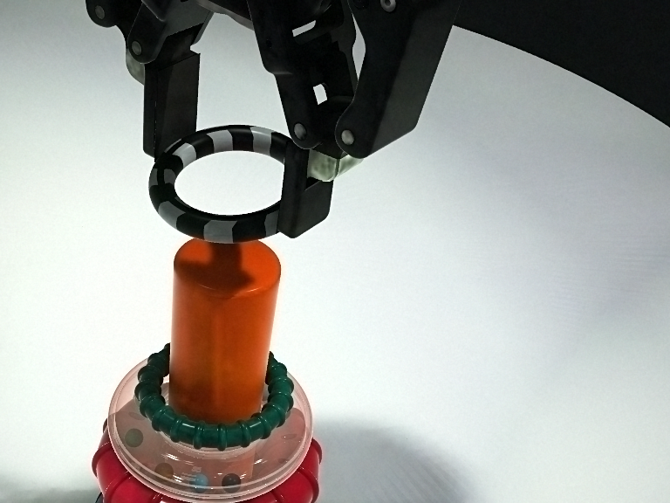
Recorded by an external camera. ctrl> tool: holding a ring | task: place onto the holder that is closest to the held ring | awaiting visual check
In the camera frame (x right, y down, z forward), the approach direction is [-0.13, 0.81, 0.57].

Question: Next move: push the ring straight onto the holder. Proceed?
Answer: Not yet. Swing the ring's tail end 6.8° right and 8.4° farther from the camera, pivoting on its lower end. Then slide it straight on.
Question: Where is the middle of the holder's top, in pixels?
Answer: (228, 259)
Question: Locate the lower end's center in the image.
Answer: (234, 192)
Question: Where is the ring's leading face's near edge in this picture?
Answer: (230, 246)
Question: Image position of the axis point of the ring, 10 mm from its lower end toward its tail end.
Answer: (232, 170)
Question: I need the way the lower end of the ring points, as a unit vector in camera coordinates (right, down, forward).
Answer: [-0.01, 0.73, 0.69]
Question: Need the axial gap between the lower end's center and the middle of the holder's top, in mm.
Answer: 29
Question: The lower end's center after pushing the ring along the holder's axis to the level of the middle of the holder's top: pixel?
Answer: (227, 257)
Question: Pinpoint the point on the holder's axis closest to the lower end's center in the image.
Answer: (234, 193)
